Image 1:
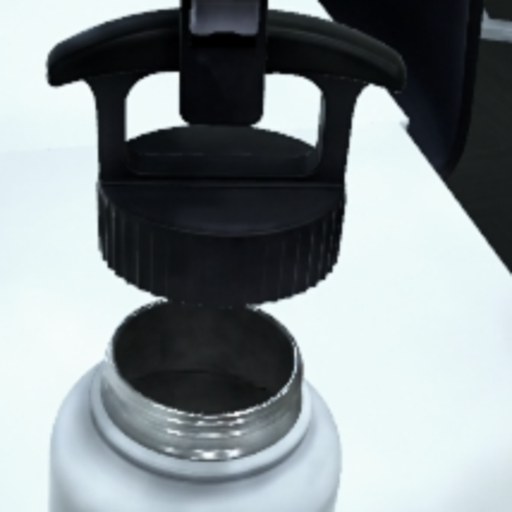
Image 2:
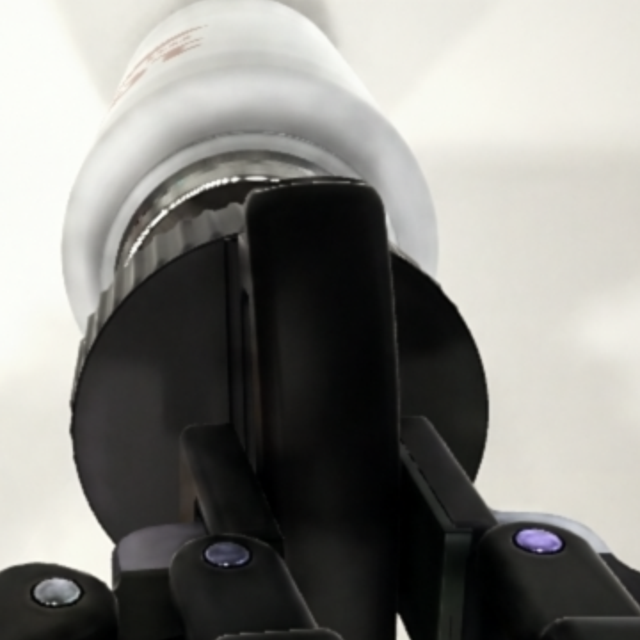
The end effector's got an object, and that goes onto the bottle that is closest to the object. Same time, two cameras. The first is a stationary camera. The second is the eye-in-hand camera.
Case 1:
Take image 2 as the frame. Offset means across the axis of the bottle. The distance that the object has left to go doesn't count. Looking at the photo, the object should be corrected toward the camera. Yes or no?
Yes

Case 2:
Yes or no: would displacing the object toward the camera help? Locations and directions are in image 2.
Yes

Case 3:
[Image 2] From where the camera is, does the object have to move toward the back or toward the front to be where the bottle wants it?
front

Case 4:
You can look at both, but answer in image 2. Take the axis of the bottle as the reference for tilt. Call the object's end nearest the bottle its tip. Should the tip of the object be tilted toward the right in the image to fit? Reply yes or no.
yes
